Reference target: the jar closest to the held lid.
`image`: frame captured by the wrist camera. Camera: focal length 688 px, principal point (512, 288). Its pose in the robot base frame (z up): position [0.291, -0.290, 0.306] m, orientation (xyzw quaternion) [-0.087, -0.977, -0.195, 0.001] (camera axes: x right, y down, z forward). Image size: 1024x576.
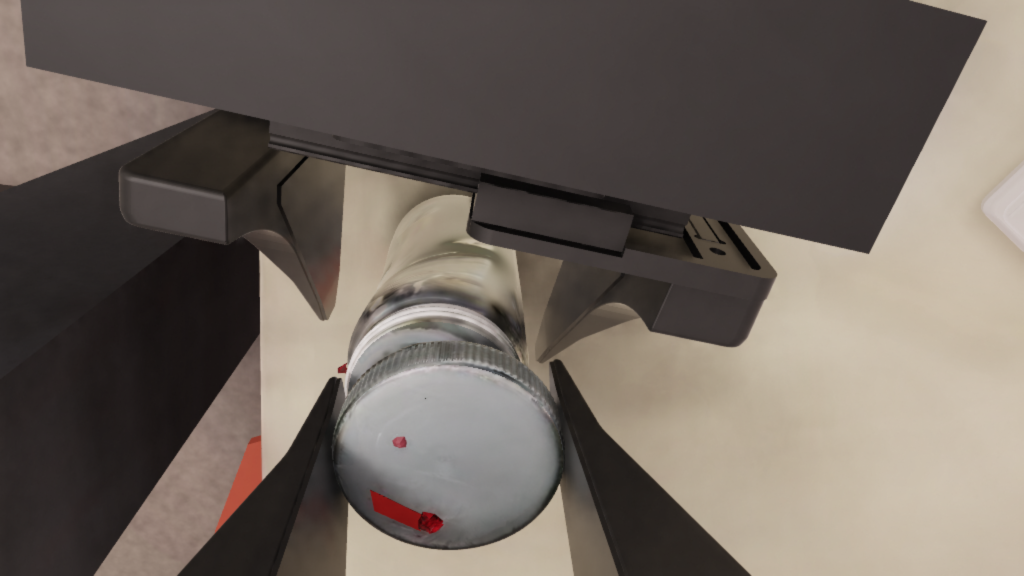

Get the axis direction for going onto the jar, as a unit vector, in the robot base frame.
[0.00, 0.00, -1.00]
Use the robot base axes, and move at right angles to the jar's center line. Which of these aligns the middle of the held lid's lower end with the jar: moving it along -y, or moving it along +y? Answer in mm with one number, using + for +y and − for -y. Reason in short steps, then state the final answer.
Move right ≈ -4.9 mm, along [-0.96, 0.29, 0.00]
Move farther from the camera ≈ -0.9 mm, along [0.29, 0.96, 0.00]
y: -4.9 × 0.29 + -0.9 × 0.96 = -2.3 mm
=> -2.3
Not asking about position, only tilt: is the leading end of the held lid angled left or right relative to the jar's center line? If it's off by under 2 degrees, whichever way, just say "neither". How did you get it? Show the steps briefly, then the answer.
Leading end at (451, 436)
10 mm back along its center line: (449, 463)
If it were straight, that would be at (449, 462)
The difference has a component of 0.1 px left
At about 4.49 px/mm, that's 0.1 / 4.49 = 0.0 mm
Its rear end leans asin(0.0 / 10) = 0° that way
=> neither
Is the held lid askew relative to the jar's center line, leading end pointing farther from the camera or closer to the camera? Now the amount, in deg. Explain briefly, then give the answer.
Leading end at (451, 436)
10 mm back along its center line: (449, 463)
If it were straight, that would be at (449, 462)
The difference has a component of 1.2 px farther from the camera
At about 3.71 px/mm, that's 1.2 / 3.71 = 0.3 mm
Its rear end leans asin(0.3 / 10) = 2° that way, so its leading end points closer to the camera
=> 2 degrees closer
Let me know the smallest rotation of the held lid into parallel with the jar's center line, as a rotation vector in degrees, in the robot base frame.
[2, -1, 0]
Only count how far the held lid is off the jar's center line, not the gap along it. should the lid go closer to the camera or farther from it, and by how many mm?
closer to the camera, 0.9 mm
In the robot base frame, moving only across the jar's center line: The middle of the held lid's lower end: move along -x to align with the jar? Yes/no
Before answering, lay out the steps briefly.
Move right ≈ -4.9 mm, along [-0.96, 0.29, 0.00]
Move farther from the camera ≈ -0.9 mm, along [0.29, 0.96, 0.00]
x: -4.9 × -0.96 + -0.9 × 0.29 = 4.4 mm
=> No
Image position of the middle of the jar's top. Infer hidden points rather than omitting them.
(434, 399)
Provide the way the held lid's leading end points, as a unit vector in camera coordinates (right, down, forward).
[-0.03, -0.41, 0.91]
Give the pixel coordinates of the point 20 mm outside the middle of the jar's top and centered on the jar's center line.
(428, 445)
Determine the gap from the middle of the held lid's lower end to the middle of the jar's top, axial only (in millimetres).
14.2
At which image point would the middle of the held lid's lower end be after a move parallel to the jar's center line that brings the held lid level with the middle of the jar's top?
(453, 403)
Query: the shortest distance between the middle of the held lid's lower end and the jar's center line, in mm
5.0
